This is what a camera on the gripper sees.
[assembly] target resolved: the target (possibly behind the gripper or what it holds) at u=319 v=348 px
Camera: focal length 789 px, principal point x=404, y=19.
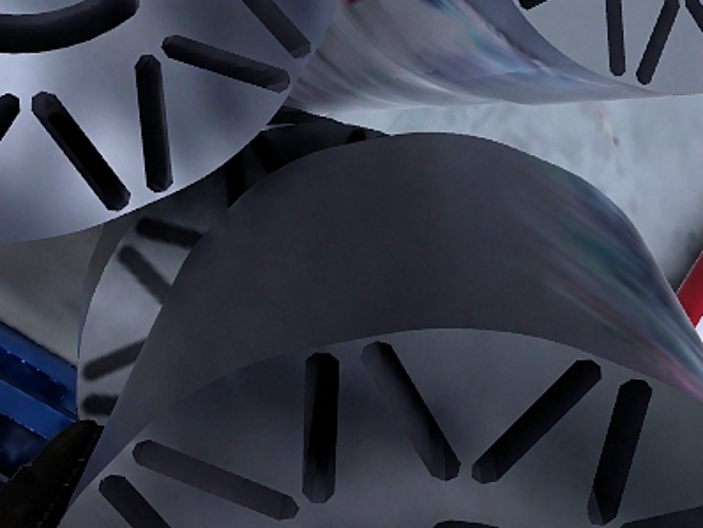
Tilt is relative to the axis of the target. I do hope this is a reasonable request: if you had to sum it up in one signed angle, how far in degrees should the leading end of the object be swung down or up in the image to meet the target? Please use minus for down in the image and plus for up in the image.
-23°

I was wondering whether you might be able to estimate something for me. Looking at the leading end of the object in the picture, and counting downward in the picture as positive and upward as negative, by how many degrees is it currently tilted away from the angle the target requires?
-23°

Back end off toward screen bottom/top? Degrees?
Toward screen bottom, 23°

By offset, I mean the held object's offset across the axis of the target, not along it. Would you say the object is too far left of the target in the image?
No

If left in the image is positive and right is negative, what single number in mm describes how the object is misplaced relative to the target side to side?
-8.4 mm

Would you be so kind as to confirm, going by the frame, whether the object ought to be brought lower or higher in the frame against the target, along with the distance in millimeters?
Lower, 1.0 mm

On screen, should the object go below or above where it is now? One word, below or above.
below

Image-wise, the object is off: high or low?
High

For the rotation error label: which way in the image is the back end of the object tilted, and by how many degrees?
Left, 19°

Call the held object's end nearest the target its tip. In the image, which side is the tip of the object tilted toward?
Right
